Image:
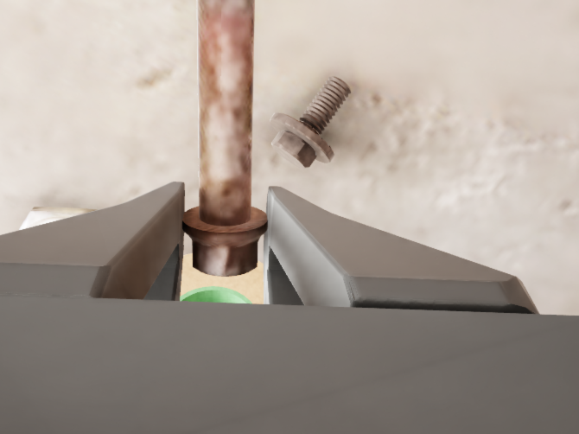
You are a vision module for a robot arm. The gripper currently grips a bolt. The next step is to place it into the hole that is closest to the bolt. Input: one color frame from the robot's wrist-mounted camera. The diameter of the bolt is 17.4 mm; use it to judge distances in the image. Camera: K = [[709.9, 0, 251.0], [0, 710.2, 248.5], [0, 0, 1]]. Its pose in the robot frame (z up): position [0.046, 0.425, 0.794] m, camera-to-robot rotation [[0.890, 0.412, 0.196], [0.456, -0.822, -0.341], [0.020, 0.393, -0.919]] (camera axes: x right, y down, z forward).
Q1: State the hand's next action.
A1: Swing the bolt's back end 31° nearer to the camera, pivoting on its leading end. Shift the bolt 3.2 mm to the left and 5.7 mm further from the camera. Then slide it straight in.
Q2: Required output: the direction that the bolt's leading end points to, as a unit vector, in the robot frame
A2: [0.44, -0.90, 0.01]
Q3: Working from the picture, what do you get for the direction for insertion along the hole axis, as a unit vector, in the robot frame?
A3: [0.38, -0.77, -0.51]
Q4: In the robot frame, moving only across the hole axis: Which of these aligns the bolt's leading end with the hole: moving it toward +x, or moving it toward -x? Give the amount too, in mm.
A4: 4.4 mm -x
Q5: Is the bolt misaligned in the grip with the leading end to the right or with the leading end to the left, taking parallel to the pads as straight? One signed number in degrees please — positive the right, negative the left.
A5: 2
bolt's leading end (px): (224, 263)
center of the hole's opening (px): (212, 328)
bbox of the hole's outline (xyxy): [166, 290, 257, 370]
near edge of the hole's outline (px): (212, 370)
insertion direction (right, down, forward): [-0.02, 0.59, 0.81]
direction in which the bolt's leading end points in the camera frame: [-0.02, 0.92, 0.38]
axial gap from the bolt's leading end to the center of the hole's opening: 35.8 mm
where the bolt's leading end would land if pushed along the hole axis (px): (225, 348)
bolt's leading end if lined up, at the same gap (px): (208, 241)
